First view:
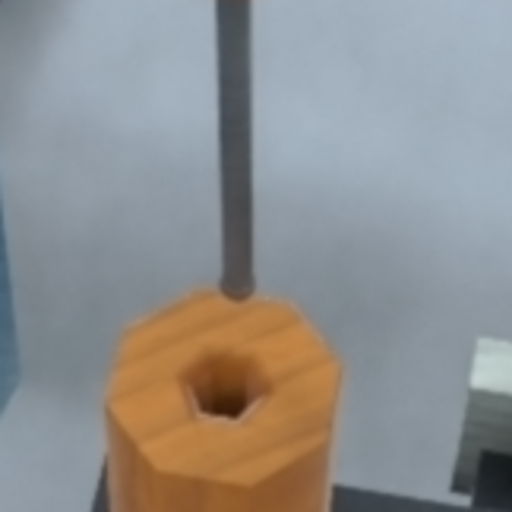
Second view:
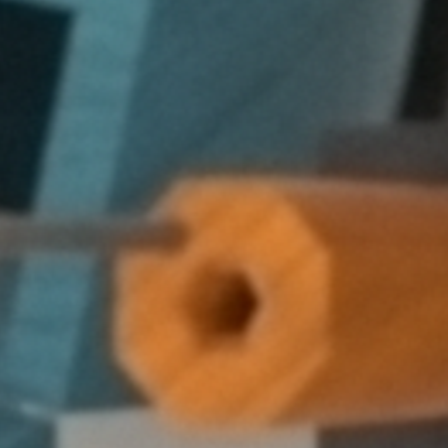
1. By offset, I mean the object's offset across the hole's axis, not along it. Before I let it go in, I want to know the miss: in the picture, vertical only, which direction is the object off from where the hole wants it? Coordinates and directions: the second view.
Up

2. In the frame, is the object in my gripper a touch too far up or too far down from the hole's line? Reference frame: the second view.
up
